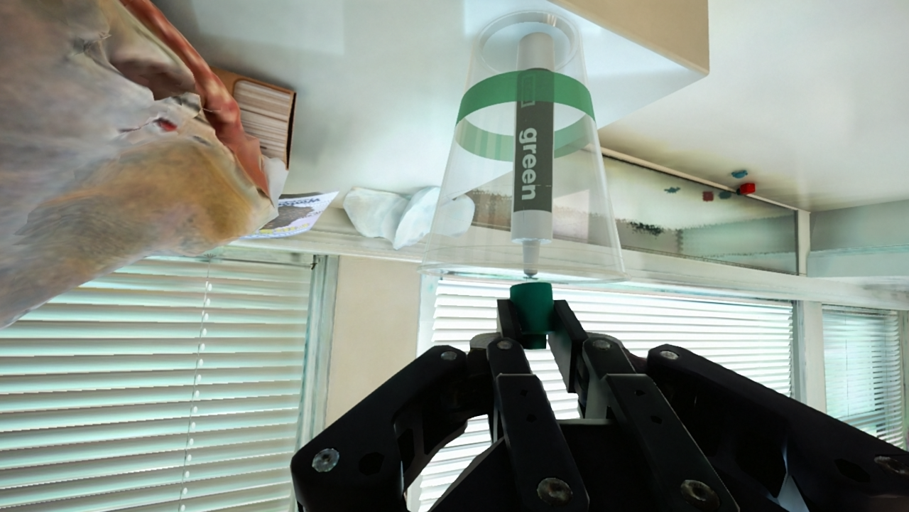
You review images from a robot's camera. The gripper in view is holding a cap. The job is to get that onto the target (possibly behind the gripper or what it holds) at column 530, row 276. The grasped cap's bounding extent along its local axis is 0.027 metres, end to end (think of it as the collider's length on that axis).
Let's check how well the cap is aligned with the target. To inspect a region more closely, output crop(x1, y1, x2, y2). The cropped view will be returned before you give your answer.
crop(490, 260, 600, 370)
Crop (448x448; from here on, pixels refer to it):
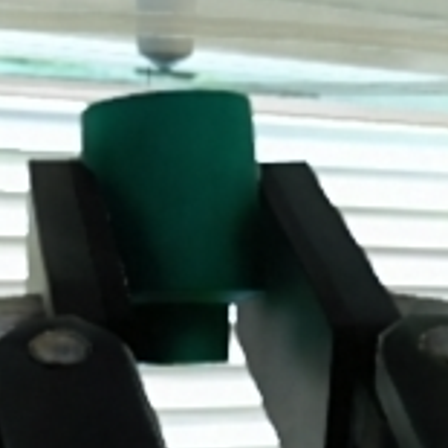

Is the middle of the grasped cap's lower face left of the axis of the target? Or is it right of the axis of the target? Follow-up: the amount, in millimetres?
0 mm

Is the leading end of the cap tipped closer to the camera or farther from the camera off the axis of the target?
farther

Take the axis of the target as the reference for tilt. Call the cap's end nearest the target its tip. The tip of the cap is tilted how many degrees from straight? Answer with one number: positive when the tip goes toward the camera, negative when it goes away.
-8.3°

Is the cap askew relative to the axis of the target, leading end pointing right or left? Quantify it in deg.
4.6° left

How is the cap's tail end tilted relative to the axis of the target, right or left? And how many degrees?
4.6° right

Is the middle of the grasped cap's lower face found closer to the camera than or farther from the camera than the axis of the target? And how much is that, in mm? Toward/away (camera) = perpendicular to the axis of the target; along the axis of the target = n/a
Hard to tell from this view: probably between 13 mm closer and 6 mm farther. A closer look or another angle would help.
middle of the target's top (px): [164, 67]
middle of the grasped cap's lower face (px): [164, 102]
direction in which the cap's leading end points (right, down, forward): [0.00, -0.96, 0.27]
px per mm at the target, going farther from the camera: 0.6
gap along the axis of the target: 4 mm
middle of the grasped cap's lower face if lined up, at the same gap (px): [163, 101]
